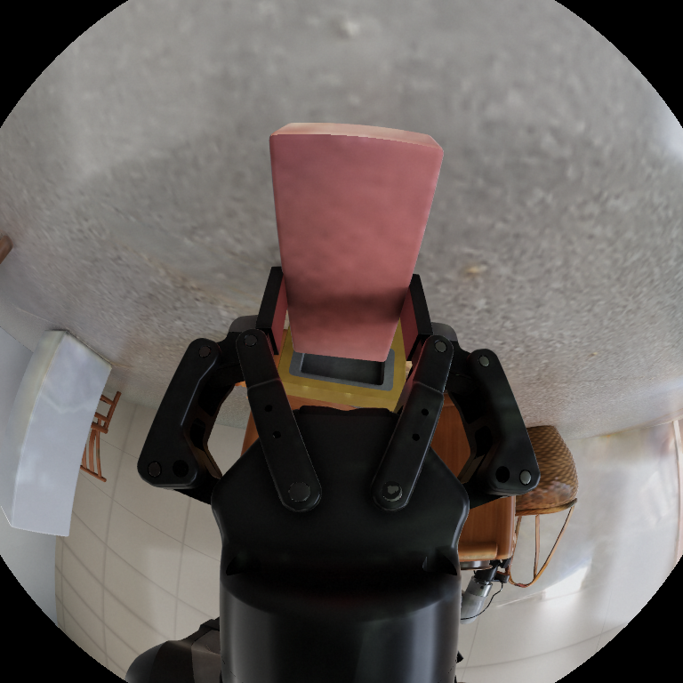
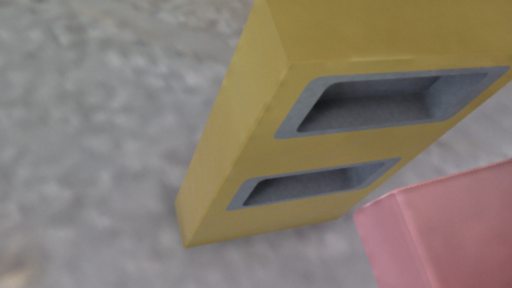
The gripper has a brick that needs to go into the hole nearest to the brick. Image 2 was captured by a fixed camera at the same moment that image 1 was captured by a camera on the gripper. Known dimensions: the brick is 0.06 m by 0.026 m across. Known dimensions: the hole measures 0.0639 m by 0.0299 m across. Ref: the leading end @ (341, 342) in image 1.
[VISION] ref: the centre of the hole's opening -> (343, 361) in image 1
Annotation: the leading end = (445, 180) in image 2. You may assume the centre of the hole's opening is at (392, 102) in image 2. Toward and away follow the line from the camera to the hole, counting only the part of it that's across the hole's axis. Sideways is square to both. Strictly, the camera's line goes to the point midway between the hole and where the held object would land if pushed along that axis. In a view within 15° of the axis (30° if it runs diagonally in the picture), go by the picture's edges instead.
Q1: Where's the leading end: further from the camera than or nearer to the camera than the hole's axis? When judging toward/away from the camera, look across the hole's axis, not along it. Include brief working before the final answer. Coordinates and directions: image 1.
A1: Image 1: leading end at (341, 342), hole at (343, 361)
Image 2: leading end at (445, 180), hole at (392, 102)
Let g be the gap along the axis, d the offset away from image 1's camera, and s the offset to the right in image 1
s ≈ -4.8 mm
In image 1 it looks 11.6 mm out along the axis: 0.44 g + 0.9 d + 0.02 s = 11.6
In image 2 it looks 29.1 mm out along the axis: 0.92 g + 0.27 d - 0.28 s = 29.1
Solving: g = 30.8 mm, d = -2.0 mm
Answer: Nearer
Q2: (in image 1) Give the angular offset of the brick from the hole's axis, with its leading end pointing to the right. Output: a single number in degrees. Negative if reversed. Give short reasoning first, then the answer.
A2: Leading end at (341, 342)
50 mm back along its center line: (345, 286)
If it were straight, that would be at (351, 294)
The difference has a component of 7.7 px to the left
At about 1.93 px/mm, that's 7.7 / 1.93 = 4.0 mm
Its tail end leans asin(4.0 / 50) = 5° that way, so its leading end points to the right
Answer: 5
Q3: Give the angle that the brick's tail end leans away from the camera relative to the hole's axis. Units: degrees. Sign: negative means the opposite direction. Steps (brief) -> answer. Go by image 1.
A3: Leading end at (341, 342)
50 mm back along its center line: (345, 286)
If it were straight, that would be at (351, 294)
The difference has a component of 7.5 px further from the camera
At about 1.45 px/mm, that's 7.5 / 1.45 = 5.2 mm
Its tail end leans asin(5.2 / 50) = 6° that way, so its leading end points nearer to the camera
Answer: 6
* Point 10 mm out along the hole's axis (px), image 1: (345, 355)
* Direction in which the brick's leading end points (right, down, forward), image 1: [-0.05, 0.59, 0.80]
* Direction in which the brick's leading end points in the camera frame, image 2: [-0.30, -0.91, 0.28]
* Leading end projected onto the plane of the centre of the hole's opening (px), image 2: (407, 98)
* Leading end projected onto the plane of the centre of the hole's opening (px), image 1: (337, 362)
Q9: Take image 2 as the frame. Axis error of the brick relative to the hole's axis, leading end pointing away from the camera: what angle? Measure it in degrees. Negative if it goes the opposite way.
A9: -7
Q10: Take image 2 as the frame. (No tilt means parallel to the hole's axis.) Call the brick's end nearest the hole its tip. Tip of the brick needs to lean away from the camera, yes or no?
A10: Yes
